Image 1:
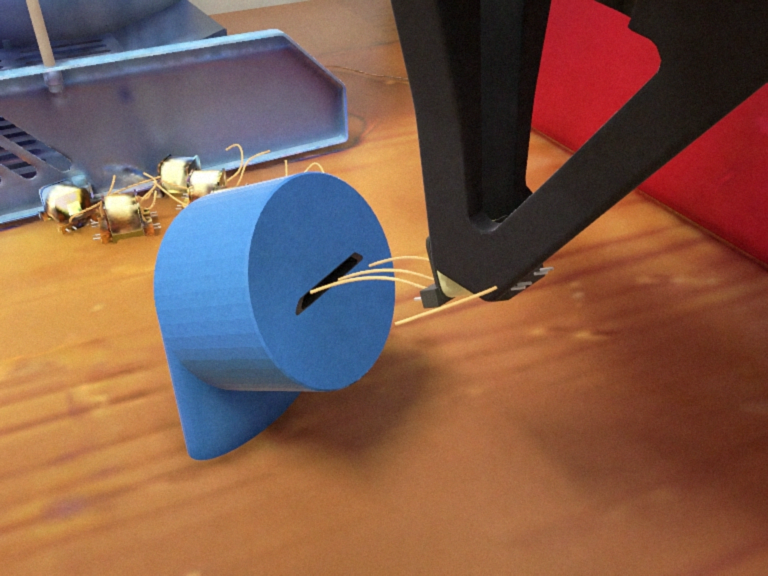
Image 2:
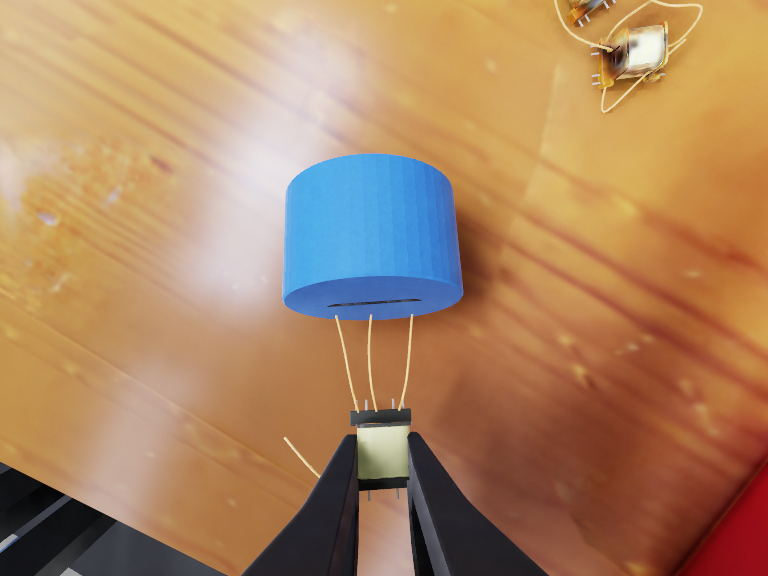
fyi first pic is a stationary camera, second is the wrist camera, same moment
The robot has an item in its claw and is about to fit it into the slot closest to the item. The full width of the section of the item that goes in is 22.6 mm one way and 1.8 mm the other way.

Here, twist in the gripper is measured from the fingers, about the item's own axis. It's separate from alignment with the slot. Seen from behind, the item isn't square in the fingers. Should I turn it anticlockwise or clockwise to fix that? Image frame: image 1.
anticlockwise
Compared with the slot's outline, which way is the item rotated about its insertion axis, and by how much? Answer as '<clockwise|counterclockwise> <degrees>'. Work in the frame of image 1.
clockwise 13
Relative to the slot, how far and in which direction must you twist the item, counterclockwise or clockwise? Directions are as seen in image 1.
Twist it 13° counterclockwise.
